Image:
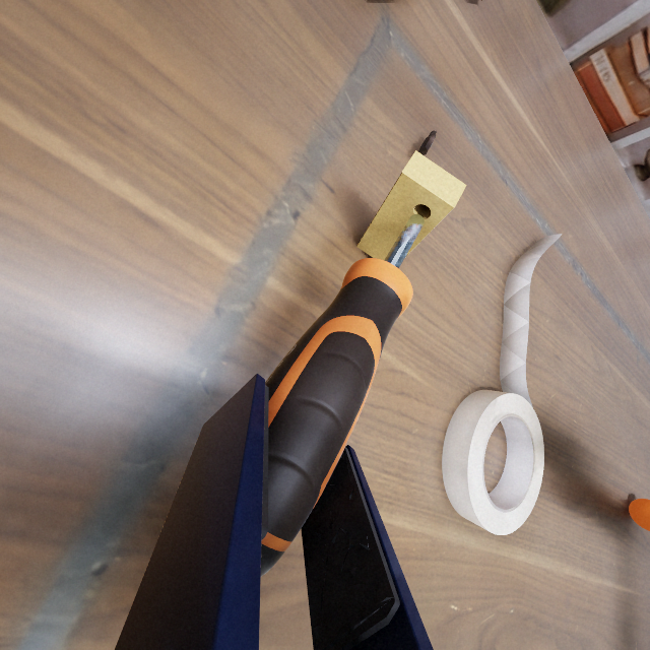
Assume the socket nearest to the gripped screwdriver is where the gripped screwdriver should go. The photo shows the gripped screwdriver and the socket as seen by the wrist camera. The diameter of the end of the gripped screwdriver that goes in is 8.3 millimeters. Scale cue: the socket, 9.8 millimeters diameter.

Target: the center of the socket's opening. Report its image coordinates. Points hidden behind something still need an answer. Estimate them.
[422, 211]
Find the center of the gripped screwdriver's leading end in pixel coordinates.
[417, 220]
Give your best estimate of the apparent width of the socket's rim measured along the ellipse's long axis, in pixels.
18 px
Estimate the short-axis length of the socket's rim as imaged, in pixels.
14 px
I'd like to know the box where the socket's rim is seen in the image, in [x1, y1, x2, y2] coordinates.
[413, 204, 430, 219]
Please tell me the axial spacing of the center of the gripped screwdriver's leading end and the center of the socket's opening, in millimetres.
5 mm
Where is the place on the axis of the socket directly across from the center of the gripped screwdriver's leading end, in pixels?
[418, 218]
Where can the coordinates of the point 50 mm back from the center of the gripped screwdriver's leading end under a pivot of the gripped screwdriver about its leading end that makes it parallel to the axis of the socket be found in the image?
[376, 290]
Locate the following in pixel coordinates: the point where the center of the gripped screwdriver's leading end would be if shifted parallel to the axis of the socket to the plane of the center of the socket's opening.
[420, 214]
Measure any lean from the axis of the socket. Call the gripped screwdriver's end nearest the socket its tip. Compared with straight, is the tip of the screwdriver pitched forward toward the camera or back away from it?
The tip is pitched back away from the camera.
